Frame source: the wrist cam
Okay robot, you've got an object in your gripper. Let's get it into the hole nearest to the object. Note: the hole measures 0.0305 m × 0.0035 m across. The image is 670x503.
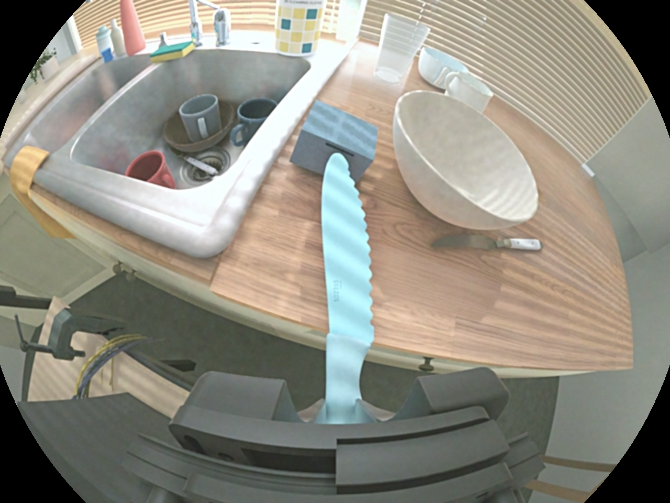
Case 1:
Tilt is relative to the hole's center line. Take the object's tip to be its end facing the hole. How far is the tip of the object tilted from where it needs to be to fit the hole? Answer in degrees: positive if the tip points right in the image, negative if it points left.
-12.2°

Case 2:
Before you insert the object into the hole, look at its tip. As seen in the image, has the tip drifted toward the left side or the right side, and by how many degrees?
The left side, 12.2 degrees

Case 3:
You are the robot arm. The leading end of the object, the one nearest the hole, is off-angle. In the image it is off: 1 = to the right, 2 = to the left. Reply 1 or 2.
2

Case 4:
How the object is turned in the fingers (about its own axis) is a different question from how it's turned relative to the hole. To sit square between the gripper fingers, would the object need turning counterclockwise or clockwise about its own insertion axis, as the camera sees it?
Counterclockwise

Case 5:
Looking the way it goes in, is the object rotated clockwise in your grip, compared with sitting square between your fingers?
Yes

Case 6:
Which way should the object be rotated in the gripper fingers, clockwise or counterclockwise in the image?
Counterclockwise

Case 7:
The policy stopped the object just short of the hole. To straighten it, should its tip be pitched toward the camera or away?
Its tip should be pitched away from the camera.

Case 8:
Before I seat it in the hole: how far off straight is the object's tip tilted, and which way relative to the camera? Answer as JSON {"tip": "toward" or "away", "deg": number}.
{"tip": "toward", "deg": 2.3}

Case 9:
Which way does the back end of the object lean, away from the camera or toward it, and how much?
Away from the camera, 2.3 degrees.
